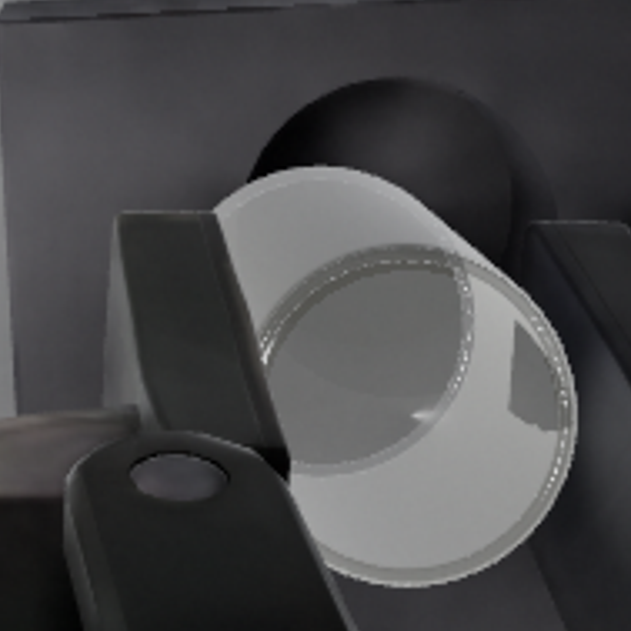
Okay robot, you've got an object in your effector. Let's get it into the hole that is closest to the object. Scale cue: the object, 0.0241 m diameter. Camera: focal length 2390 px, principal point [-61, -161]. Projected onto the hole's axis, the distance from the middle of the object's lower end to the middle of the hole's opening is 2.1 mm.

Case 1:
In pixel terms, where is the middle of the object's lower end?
[320, 321]

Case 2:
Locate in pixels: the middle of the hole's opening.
[397, 237]

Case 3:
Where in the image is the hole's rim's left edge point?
[237, 236]

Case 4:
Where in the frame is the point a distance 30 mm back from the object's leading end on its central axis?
[395, 403]

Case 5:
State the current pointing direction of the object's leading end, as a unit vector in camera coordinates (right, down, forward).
[0.00, 0.02, 1.00]

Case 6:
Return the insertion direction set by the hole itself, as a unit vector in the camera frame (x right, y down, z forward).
[0.06, 0.02, 1.00]

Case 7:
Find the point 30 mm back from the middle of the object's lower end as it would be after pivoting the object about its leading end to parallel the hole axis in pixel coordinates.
[366, 406]

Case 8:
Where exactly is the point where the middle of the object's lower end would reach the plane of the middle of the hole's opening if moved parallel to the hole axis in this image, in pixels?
[317, 316]

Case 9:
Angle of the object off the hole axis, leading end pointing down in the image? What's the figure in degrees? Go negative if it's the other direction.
+0.3

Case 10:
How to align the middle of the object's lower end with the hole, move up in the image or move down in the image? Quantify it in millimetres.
up, 6.2 mm

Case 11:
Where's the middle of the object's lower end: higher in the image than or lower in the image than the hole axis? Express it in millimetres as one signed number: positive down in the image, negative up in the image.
+6.2

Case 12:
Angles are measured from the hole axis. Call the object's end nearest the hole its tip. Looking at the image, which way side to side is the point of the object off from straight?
Left
